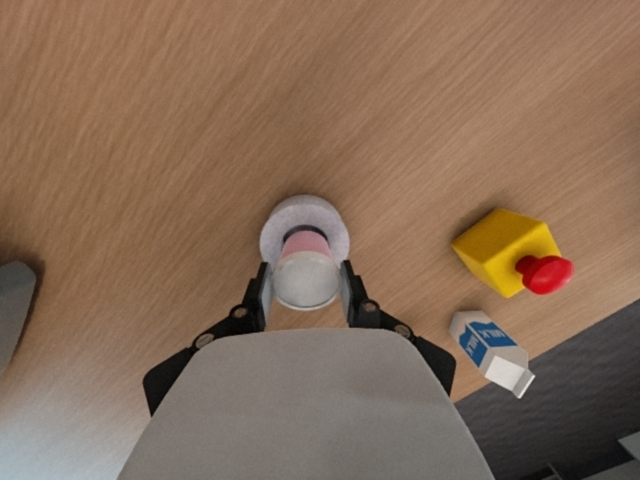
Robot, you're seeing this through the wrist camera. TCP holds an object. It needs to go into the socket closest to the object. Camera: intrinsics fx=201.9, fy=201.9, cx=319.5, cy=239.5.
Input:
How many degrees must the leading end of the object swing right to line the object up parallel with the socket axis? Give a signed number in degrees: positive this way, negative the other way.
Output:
0.2
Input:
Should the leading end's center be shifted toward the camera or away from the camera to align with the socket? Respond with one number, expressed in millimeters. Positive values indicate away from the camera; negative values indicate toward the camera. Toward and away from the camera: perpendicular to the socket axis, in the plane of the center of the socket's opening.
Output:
0.1
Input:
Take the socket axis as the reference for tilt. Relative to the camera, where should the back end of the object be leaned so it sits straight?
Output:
Toward the camera
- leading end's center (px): (306, 250)
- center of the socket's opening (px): (305, 247)
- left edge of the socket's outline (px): (280, 247)
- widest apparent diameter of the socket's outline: 49 px
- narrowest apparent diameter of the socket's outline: 44 px
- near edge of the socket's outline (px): (305, 224)
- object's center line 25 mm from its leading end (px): (306, 266)
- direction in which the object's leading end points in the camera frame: [-0.06, -0.52, 0.85]
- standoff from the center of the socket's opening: 6.2 mm
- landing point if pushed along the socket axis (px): (306, 247)
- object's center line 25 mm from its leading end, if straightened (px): (306, 263)
